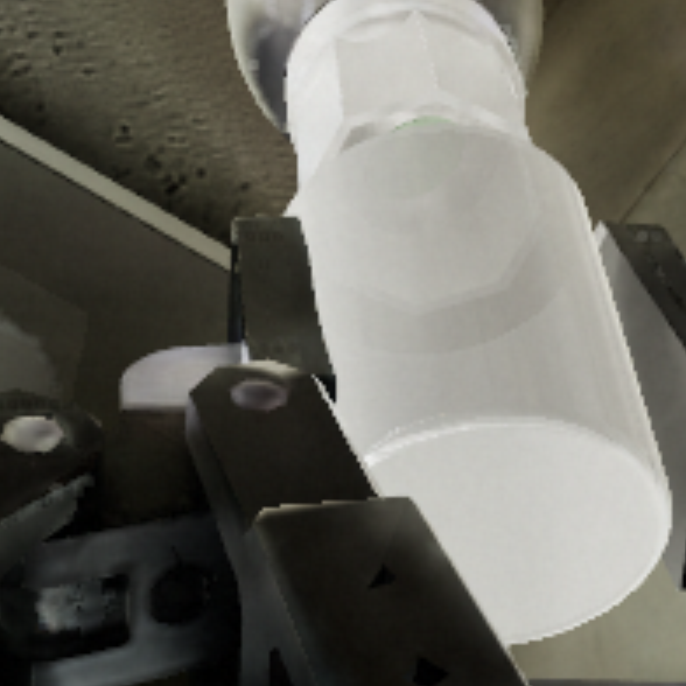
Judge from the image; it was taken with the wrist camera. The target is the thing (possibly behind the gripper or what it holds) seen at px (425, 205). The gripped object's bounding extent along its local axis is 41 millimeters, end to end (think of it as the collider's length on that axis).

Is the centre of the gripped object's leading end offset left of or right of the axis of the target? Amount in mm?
0 mm
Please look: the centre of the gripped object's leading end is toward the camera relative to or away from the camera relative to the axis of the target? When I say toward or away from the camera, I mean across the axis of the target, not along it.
Away
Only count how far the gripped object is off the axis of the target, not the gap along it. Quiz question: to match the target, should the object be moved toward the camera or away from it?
Toward it
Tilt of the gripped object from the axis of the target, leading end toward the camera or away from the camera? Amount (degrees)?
Toward, 13.3°
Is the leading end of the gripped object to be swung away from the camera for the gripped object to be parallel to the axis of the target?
Yes
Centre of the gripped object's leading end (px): [431, 248]
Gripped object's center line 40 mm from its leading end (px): [492, 534]
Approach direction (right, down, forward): [0.05, -0.35, 0.94]
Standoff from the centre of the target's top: 8 mm
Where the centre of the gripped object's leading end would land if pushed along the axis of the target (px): [425, 217]
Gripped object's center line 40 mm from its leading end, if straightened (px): [477, 459]
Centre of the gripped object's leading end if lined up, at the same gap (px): [432, 235]
